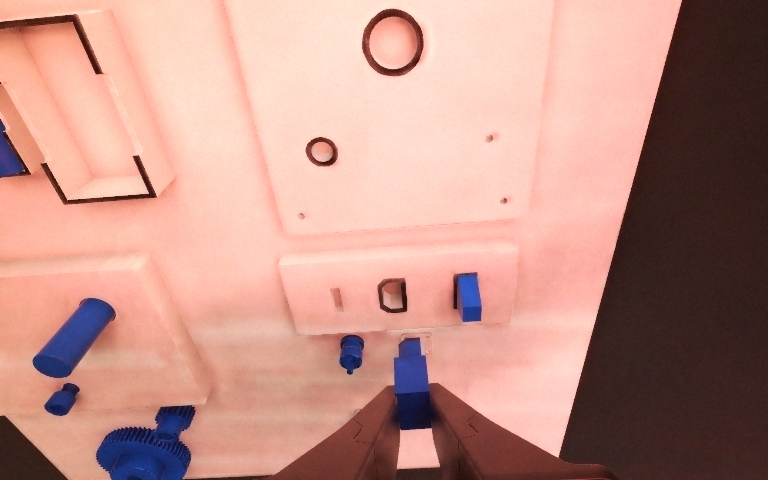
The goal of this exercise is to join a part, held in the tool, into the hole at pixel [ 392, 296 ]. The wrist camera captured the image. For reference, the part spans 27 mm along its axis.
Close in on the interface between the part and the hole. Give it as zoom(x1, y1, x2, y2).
zoom(270, 160, 530, 420)
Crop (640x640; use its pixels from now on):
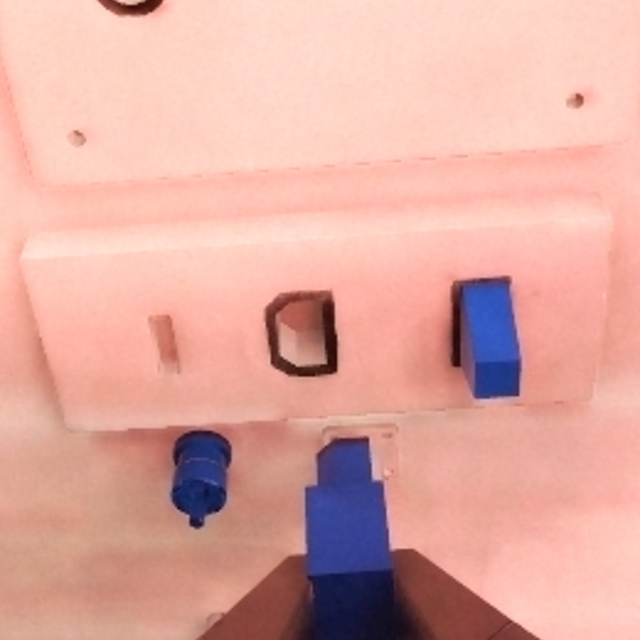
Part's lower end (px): (345, 475)
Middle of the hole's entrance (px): (301, 335)
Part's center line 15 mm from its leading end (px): (350, 550)
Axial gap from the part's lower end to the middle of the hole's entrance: 45.6 mm
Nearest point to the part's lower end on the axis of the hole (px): (305, 513)
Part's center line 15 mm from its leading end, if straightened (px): (351, 552)
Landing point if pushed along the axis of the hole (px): (333, 300)
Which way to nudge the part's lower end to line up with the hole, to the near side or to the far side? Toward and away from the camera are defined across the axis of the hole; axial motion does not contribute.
Far side
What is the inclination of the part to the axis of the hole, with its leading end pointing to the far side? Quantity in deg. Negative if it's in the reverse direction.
1
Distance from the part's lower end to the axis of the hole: 11.4 mm
